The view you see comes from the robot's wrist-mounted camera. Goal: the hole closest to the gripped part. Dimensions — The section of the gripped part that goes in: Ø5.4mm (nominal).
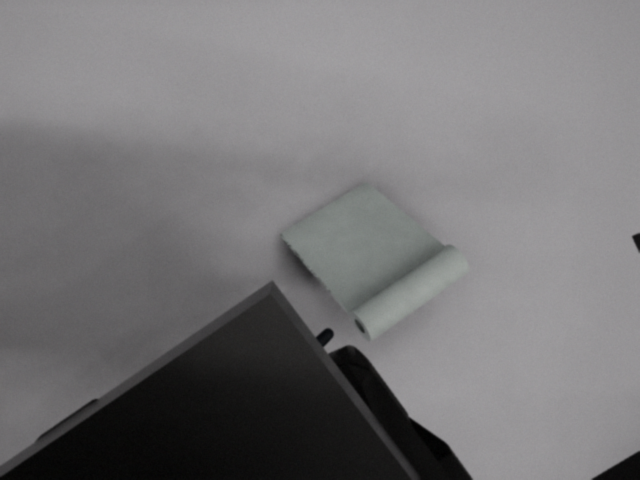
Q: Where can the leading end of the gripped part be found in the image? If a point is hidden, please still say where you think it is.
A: [332, 330]
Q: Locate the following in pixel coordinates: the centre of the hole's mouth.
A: [359, 326]
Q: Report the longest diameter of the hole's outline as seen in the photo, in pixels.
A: 17 px
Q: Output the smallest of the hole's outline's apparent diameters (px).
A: 4 px
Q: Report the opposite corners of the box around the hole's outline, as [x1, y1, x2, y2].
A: [354, 319, 364, 333]
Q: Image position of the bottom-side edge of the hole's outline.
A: [364, 333]
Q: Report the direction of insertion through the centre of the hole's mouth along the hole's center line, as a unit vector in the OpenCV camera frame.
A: [0.82, -0.51, 0.27]
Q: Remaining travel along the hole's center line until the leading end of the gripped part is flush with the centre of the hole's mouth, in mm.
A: 10 mm
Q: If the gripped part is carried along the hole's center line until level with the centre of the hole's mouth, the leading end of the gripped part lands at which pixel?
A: [355, 314]
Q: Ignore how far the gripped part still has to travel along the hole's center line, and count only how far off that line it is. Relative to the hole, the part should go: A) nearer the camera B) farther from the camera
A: B
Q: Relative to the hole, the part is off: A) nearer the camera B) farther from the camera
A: A
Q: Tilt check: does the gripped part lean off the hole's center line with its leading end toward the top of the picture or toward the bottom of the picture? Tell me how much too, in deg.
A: Up, 9°
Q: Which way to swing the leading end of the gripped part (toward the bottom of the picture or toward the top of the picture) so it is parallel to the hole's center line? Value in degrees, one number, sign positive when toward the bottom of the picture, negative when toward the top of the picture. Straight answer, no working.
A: 9
